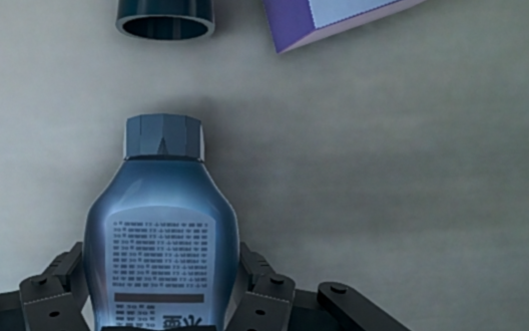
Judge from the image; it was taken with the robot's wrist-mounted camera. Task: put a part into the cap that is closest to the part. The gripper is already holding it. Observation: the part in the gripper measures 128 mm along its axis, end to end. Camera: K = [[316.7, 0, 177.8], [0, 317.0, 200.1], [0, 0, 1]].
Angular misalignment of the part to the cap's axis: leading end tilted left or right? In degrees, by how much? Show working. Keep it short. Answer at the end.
Leading end at [164, 124]
50 mm back along its center line: [162, 238]
If it were straight, that would be at [163, 231]
The difference has a component of 1.1 px left
At about 2.18 px/mm, that's 1.1 / 2.18 = 0.5 mm
Its rear end leans asin(0.5 / 50) = 1° that way, so its leading end points right
Final answer: right, 1°
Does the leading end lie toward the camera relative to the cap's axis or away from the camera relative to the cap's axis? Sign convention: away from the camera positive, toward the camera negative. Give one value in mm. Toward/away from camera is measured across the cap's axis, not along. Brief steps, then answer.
Leading end at [164, 124], cap at [165, 29]
Gap along the axis ≈ 37.4 mm
Pushed straight in, it lands at [165, 31]
Its miss has a component of 1.8 px away from the camera
Scale that way ≈ 0.68 px/mm
Offset = 1.8 / 0.68 = 2.6 mm
Final answer: 2.6
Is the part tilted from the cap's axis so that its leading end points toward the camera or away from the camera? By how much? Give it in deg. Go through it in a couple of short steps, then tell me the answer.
If it were straight, the part would be seen about 91° from end-on
It's seen about 75° from end-on
Its rear end leans 91 - 75 = 16° toward the camera, so its leading end points away from the camera
Final answer: away, 16°
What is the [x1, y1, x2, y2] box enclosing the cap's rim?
[122, 16, 208, 40]
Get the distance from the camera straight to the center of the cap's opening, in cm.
14.6 cm
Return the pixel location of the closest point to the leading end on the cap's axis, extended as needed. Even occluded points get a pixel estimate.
[164, 124]
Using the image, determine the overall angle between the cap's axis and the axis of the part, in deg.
15°
